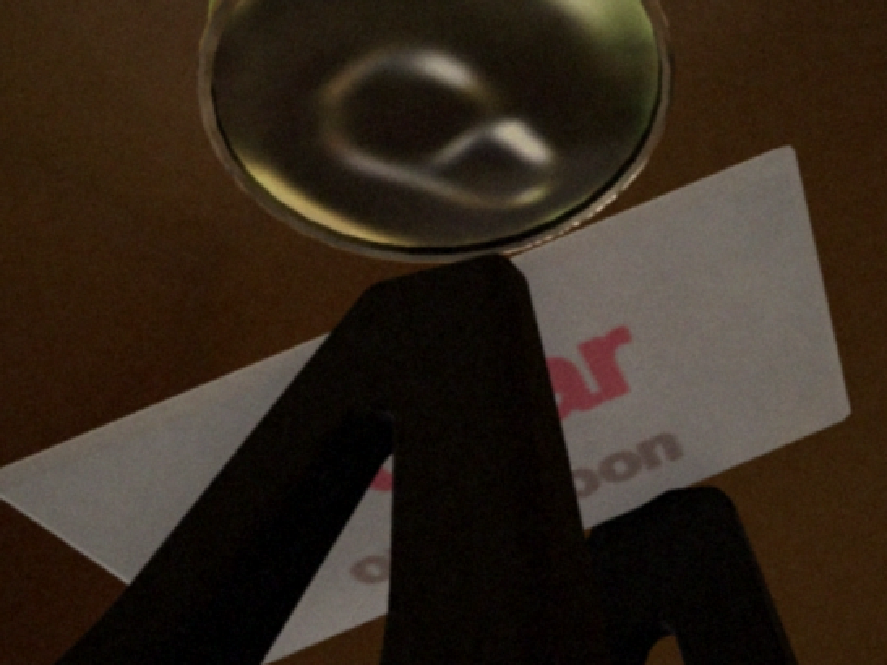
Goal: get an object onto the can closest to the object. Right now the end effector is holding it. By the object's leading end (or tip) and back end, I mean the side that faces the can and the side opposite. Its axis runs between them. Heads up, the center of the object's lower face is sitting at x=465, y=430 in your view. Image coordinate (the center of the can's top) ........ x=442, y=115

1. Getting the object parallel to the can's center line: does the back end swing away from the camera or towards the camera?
Away

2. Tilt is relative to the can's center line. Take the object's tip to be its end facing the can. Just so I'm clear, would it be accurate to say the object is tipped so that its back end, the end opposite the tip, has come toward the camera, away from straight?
Yes

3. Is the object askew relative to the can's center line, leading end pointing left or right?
Left

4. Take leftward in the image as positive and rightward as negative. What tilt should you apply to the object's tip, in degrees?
-8.8°

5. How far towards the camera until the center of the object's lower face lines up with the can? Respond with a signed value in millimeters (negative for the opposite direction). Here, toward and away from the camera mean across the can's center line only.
0.4

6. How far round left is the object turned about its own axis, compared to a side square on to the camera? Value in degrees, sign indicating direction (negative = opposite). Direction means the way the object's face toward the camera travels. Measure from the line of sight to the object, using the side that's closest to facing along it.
10.8

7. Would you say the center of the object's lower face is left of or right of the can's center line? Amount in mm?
0.3 mm left
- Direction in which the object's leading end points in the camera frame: [-0.25, -0.70, 0.67]
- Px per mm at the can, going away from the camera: 6.2
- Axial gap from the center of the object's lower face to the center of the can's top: 43.8 mm
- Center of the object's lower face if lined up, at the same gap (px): x=467, y=427
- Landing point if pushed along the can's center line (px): x=440, y=118
